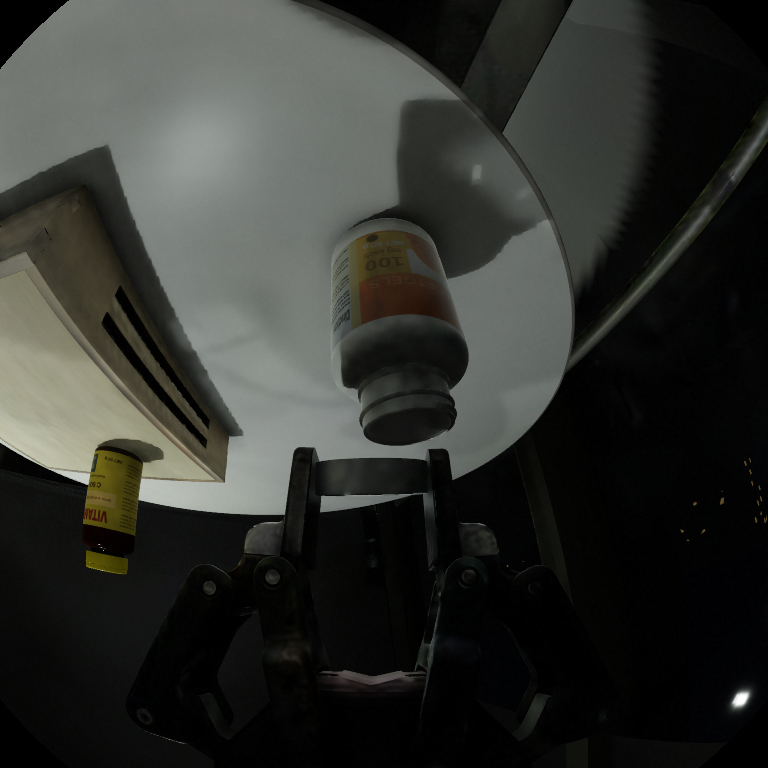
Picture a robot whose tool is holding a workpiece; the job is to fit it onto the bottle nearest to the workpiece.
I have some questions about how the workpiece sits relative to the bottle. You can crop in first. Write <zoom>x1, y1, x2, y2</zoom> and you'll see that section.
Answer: <zoom>230, 310, 560, 640</zoom>
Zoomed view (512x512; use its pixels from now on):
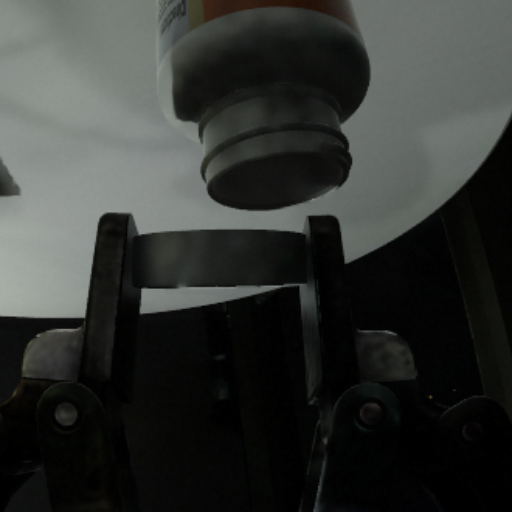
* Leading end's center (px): [219, 239]
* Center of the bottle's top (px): [278, 185]
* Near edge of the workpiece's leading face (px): [209, 229]
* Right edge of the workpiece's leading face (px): [307, 236]
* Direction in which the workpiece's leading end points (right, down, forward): [-0.02, -0.94, 0.33]
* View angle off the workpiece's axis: 84.2 degrees
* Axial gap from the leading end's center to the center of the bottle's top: 12.6 mm
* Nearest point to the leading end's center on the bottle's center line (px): [285, 234]
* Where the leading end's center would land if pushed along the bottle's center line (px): [215, 189]

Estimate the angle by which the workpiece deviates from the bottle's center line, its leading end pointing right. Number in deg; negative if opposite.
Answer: 4.6

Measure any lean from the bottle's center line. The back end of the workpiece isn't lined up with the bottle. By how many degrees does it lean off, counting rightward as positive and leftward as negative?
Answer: -4.6°

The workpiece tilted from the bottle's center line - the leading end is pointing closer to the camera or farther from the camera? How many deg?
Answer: 11.5 degrees closer

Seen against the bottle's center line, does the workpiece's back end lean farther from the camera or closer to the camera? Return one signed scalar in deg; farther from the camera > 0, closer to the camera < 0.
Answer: 11.5

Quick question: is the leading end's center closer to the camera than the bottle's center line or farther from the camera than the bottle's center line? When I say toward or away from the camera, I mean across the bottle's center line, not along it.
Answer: Closer
